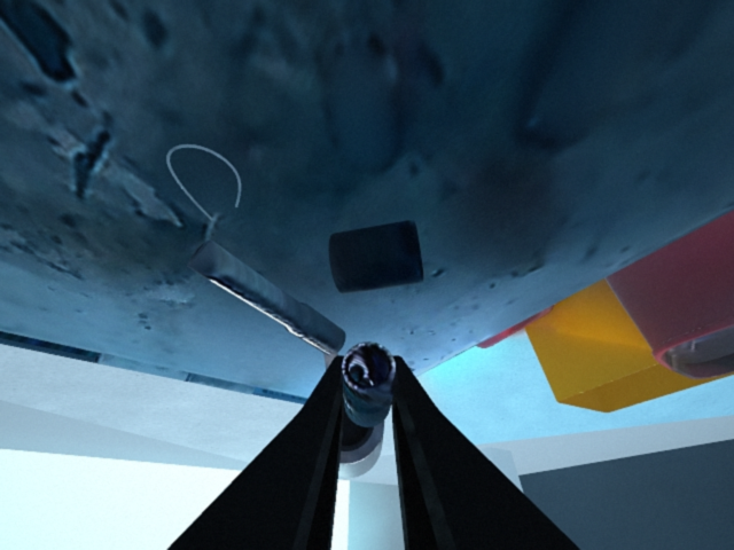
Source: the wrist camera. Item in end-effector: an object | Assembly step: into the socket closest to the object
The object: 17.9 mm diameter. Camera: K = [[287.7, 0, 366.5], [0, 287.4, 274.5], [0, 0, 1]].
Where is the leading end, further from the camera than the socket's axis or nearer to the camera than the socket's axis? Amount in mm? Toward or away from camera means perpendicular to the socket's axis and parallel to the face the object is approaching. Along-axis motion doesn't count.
8.6 mm nearer
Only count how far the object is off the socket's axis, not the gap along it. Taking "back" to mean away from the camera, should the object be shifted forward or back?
back
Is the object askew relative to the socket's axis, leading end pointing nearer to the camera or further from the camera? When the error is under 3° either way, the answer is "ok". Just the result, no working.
ok
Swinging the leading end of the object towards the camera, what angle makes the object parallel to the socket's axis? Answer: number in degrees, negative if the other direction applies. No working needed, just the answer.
0.5
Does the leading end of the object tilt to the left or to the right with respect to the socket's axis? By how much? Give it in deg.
1.0° left
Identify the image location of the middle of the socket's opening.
(347, 420)
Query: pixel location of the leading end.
(367, 402)
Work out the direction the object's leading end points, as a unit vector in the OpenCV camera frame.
[-0.01, 0.68, 0.74]
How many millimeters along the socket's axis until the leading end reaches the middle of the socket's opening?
47.6 mm
